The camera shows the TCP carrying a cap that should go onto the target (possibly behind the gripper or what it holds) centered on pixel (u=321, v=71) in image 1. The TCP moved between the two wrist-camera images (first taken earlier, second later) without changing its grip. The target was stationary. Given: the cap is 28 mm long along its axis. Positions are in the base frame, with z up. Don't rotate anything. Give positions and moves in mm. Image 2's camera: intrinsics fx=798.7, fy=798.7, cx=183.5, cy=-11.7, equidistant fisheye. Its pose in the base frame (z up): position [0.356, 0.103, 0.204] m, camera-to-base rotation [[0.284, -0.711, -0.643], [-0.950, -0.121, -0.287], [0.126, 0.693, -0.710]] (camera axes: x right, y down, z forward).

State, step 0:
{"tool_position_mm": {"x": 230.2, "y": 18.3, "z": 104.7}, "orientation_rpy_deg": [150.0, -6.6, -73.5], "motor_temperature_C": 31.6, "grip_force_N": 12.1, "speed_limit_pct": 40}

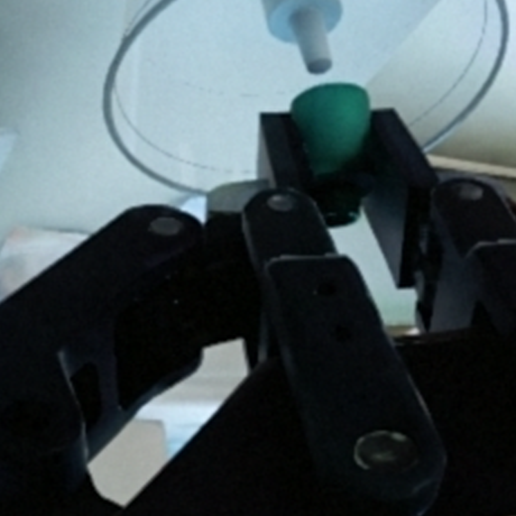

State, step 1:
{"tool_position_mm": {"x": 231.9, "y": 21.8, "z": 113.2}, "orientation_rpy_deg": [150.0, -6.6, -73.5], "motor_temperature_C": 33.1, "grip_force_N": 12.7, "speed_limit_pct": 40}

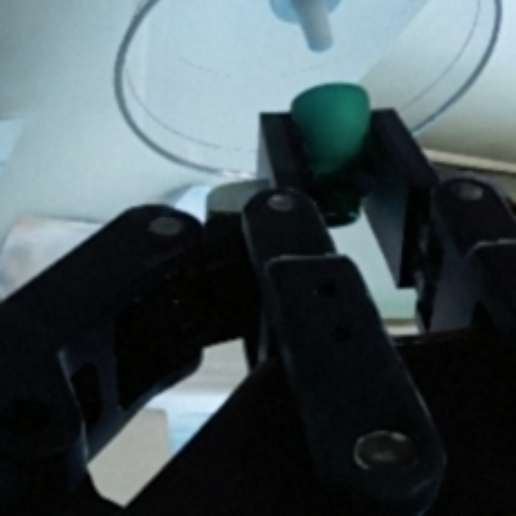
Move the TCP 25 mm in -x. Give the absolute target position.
{"x": 206.9, "y": 21.8, "z": 113.2}

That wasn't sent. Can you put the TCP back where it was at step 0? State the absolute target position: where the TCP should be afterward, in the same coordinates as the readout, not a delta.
{"x": 230.2, "y": 18.3, "z": 104.7}
